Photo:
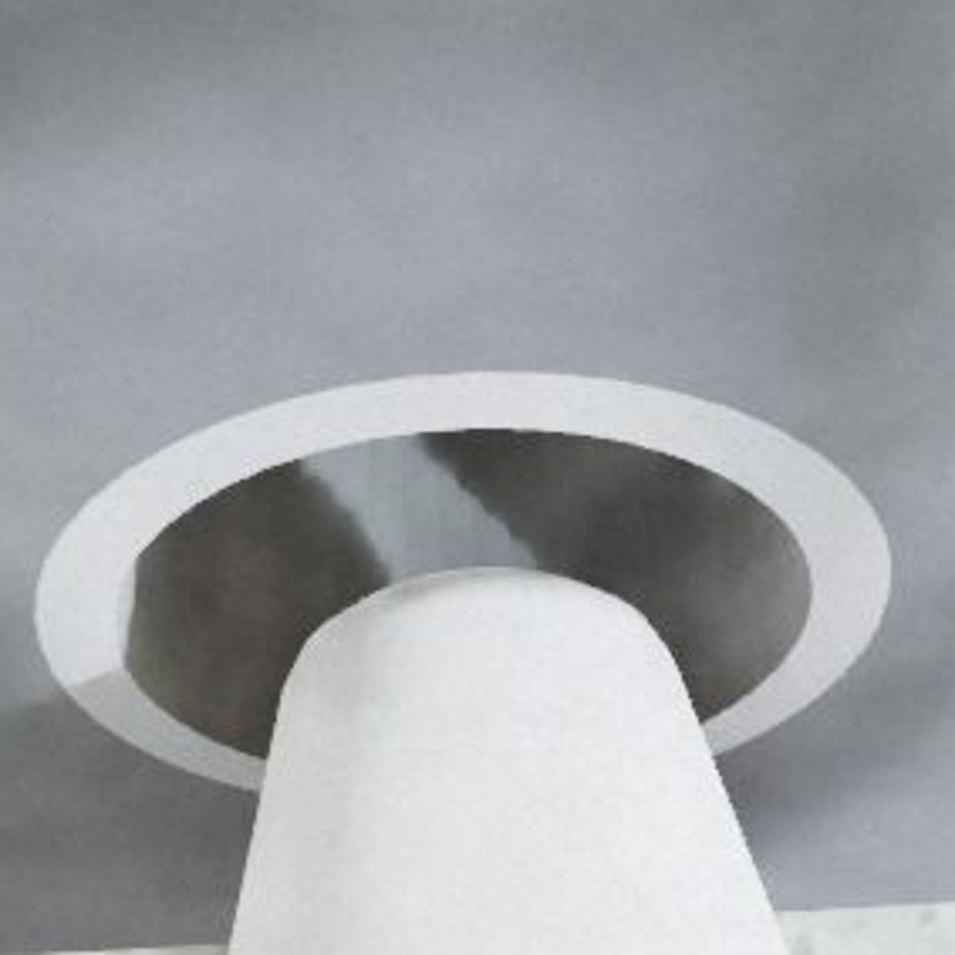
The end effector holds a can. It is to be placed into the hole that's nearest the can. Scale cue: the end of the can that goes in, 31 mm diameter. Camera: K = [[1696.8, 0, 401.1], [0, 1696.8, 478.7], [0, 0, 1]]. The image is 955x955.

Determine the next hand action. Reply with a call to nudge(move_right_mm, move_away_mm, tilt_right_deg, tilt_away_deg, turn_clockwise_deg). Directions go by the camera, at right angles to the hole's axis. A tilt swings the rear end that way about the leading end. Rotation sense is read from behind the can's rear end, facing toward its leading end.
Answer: nudge(-0.5, 0.4, -1, -1, 0)

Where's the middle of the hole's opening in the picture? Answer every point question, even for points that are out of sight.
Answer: (462, 635)

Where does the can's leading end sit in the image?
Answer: (474, 636)

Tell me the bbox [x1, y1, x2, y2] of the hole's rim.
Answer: [115, 428, 812, 782]

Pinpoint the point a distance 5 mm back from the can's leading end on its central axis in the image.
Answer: (482, 732)

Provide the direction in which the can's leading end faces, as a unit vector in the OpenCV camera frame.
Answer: [-0.05, -0.83, 0.55]

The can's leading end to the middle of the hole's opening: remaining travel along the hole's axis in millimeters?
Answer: 0.3 mm
